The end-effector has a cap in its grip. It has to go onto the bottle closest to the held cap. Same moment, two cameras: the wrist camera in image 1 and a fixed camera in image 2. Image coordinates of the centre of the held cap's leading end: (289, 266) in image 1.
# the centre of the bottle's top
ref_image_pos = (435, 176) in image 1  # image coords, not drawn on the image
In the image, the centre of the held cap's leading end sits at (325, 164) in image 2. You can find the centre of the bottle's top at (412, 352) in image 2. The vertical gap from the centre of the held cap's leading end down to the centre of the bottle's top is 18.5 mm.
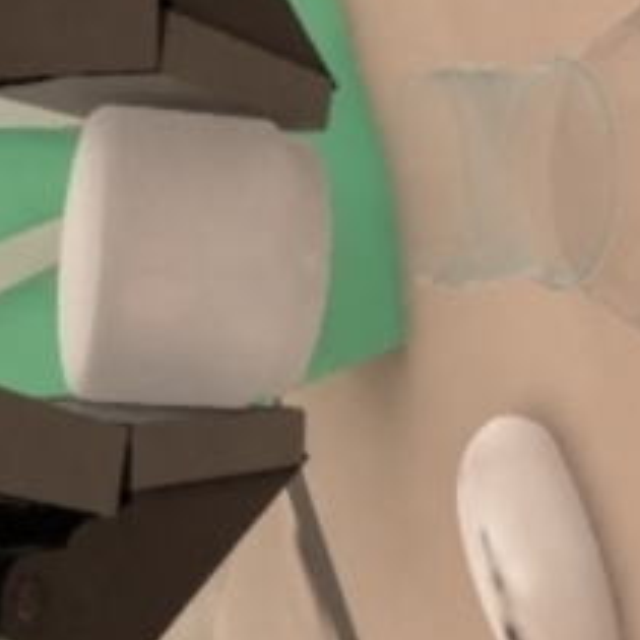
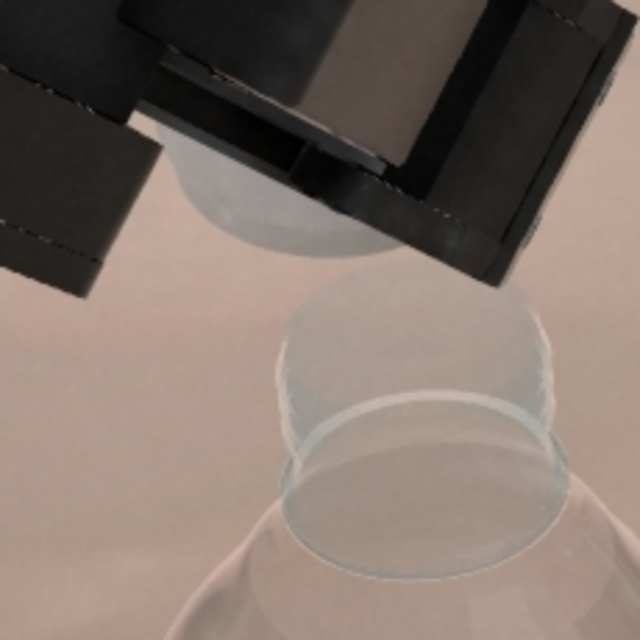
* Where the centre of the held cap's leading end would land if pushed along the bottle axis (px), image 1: (437, 255)
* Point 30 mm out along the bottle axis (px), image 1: (188, 188)
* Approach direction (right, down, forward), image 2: [0.04, 0.82, 0.57]
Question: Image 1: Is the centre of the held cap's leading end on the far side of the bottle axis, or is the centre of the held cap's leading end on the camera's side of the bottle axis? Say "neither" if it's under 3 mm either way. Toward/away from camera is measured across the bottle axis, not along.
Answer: neither
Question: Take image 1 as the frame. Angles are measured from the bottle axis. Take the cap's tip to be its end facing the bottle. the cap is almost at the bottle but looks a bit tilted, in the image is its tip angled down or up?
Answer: its tip is angled down.
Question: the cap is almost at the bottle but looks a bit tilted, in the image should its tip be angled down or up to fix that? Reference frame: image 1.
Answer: its tip should be angled up.
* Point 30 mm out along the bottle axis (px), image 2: (389, 93)
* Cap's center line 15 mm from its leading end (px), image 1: (162, 256)
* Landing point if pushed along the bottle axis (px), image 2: (341, 319)
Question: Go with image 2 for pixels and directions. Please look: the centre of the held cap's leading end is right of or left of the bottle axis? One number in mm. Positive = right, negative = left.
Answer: -6.6
